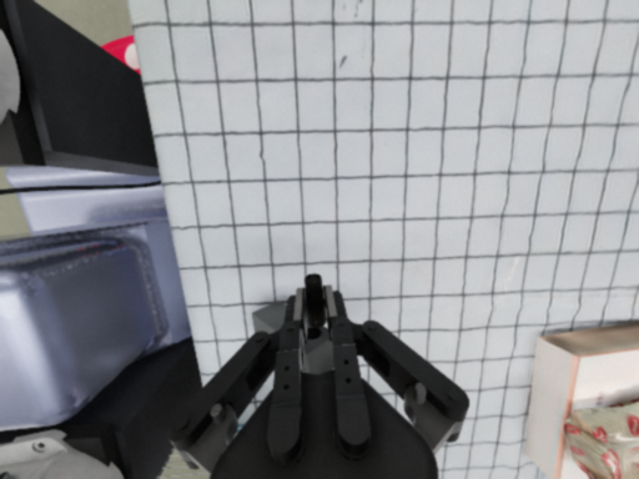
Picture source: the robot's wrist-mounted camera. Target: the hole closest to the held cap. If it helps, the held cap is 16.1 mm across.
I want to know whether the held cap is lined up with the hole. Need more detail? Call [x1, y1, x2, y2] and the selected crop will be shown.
[260, 240, 390, 370]
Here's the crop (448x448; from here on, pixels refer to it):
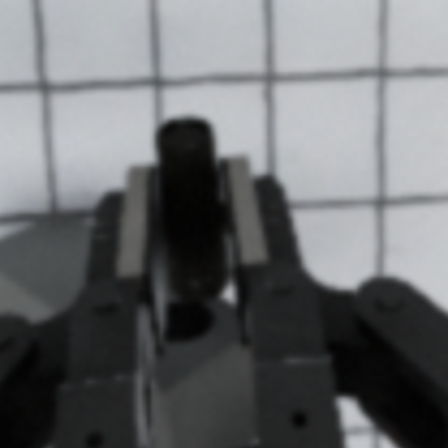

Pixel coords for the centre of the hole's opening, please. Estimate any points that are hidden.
(180, 320)

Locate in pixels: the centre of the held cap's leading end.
(200, 279)

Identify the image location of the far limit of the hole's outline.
(178, 300)

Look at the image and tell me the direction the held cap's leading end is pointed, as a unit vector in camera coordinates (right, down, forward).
[0.08, 0.92, 0.38]

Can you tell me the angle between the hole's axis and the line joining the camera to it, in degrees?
55

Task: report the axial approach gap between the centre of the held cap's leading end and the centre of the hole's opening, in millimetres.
16.0

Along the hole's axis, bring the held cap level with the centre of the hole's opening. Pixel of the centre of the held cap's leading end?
(205, 335)

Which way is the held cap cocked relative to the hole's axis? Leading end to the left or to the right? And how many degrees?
1 degree right

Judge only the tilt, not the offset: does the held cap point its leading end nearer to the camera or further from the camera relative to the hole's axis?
further

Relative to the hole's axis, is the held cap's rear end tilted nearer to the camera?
yes

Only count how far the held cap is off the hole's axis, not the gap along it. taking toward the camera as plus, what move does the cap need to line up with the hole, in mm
-7.2 mm
